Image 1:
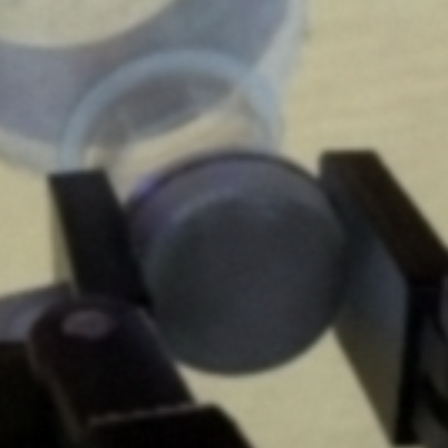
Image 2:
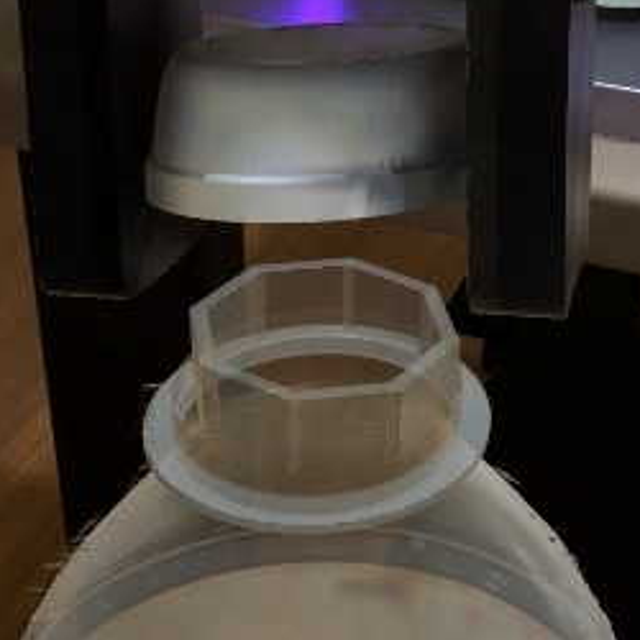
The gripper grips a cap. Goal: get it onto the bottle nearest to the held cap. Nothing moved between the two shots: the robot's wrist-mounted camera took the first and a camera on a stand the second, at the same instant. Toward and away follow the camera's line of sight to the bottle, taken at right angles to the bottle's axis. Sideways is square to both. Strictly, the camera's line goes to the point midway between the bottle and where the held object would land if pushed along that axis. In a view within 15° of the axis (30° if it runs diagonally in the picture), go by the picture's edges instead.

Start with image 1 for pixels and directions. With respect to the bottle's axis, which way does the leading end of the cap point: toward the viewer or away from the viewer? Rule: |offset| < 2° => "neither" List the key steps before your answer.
Leading end at (223, 250)
10 mm back along its center line: (240, 285)
If it were straight, that would be at (246, 303)
The difference has a component of 16.3 px toward the viewer
At about 6.02 px/mm, that's 16.3 / 6.02 = 2.7 mm
Its back end leans asin(2.7 / 10) = 16° that way, so its leading end points away from the viewer
Answer: away

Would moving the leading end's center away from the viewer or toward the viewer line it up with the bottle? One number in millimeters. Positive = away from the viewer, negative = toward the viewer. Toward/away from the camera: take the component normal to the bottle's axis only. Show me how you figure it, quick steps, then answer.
Image 1: leading end at (223, 250), bottle at (193, 182)
Image 2: leading end at (324, 187), bottle at (322, 322)
Let g be the gap along the axis, d the offset away from image 1's camera, and s the offset to the right in image 1
s ≈ 0.1 mm
In image 1 it looks 9.2 mm out along the axis: 0.64 g + 0.77 d = 9.2
In image 2 it looks 11.1 mm out along the axis: 0.84 g - 0.54 d + 0.06 s = 11.1
Solving: g = 13.6 mm, d = 0.6 mm
Answer: -0.6
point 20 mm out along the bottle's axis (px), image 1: (236, 280)
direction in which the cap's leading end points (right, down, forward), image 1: [-0.02, -0.41, 0.91]
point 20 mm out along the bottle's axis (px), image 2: (322, 113)
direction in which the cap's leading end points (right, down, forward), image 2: [0.02, 0.94, 0.34]
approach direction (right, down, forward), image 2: [-0.01, 0.81, 0.58]
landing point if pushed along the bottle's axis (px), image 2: (324, 326)
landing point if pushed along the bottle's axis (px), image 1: (195, 185)
